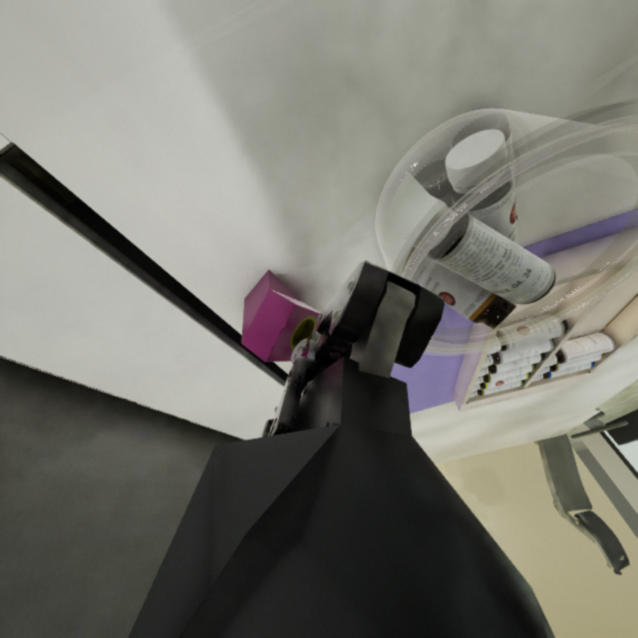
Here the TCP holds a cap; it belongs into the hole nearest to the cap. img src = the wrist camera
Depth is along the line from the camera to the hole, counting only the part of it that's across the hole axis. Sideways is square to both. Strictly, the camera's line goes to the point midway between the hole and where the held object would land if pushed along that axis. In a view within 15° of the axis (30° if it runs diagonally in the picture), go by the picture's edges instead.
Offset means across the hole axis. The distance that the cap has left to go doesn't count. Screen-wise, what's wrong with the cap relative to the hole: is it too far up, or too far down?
It's too far down on the screen.

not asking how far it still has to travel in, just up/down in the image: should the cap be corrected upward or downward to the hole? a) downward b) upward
b

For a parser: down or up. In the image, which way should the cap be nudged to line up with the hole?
up
